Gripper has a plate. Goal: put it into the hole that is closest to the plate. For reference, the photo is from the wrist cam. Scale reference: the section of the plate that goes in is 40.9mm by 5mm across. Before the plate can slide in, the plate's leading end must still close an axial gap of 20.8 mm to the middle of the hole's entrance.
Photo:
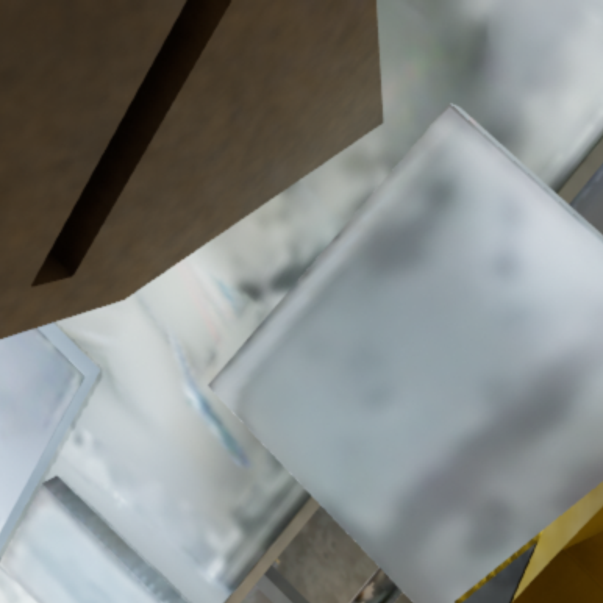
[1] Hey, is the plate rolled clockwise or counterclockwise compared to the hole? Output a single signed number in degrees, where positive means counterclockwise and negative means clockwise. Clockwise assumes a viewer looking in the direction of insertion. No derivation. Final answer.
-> -7
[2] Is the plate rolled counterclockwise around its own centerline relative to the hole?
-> No
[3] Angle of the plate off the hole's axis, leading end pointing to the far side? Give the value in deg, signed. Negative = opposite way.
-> 1
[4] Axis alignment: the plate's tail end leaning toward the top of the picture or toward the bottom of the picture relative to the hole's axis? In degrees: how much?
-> Down, 1°
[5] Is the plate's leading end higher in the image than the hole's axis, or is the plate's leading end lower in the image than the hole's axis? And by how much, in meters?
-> Higher, 0.005 m
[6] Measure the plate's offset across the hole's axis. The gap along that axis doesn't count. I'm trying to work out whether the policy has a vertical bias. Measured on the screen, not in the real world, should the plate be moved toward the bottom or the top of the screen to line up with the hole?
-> Bottom
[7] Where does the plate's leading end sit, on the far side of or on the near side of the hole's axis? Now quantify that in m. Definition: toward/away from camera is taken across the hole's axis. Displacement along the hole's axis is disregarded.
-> Far side, 0.007 m
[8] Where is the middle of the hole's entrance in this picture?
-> (135, 132)
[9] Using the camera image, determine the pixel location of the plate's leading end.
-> (324, 251)
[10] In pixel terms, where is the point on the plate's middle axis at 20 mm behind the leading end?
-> (460, 383)
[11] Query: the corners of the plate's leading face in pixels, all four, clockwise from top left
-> (442, 96), (455, 102), (228, 376), (206, 386)
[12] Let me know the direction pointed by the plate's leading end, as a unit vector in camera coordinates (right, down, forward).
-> [-0.71, -0.69, 0.14]
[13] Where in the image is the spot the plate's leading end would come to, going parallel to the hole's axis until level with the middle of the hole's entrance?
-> (190, 123)
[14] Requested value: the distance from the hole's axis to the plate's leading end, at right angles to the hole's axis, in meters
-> 0.008 m
